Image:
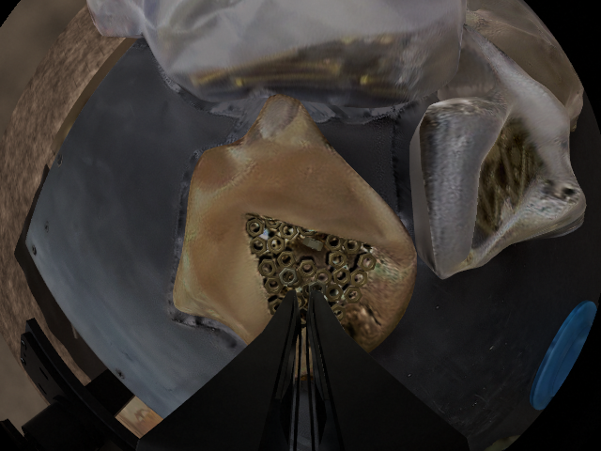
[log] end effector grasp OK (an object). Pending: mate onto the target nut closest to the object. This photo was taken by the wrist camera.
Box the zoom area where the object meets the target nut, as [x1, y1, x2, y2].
[280, 270, 380, 370]
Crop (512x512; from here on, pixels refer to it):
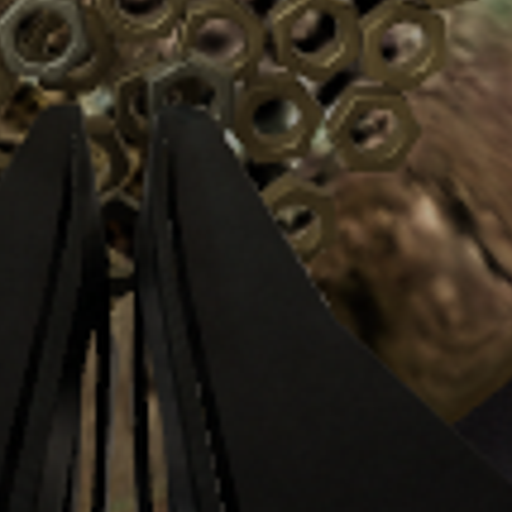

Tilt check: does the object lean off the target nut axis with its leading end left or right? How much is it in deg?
Hard to tell from this view: probably between 10° left and 18° right. A closer look or another angle would help.

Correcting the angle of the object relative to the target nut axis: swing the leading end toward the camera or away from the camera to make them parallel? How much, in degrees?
Hard to tell from this view: probably between 33° toward and 3° toward. I'd look again from closer, or from another side.

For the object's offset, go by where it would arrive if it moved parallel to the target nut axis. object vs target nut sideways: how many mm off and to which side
3.2 mm, right

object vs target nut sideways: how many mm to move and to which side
3.2 mm, left

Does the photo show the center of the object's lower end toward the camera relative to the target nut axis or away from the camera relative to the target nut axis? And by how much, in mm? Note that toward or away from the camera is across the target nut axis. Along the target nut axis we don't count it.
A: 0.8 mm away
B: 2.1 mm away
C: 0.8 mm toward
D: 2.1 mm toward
B

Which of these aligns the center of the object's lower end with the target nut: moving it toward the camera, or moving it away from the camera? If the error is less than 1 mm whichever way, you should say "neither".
Toward

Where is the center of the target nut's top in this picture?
(83, 165)

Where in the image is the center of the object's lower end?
(115, 238)

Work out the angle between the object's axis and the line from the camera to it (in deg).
15°

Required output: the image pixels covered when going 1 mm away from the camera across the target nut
9.9

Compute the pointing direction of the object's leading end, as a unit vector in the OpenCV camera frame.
[0.01, 0.10, 0.99]

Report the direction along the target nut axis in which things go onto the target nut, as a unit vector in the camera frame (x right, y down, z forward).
[0.02, -0.03, 1.00]

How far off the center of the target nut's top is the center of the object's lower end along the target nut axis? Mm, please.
12.2 mm

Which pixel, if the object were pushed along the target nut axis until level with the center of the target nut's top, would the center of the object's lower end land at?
(117, 189)
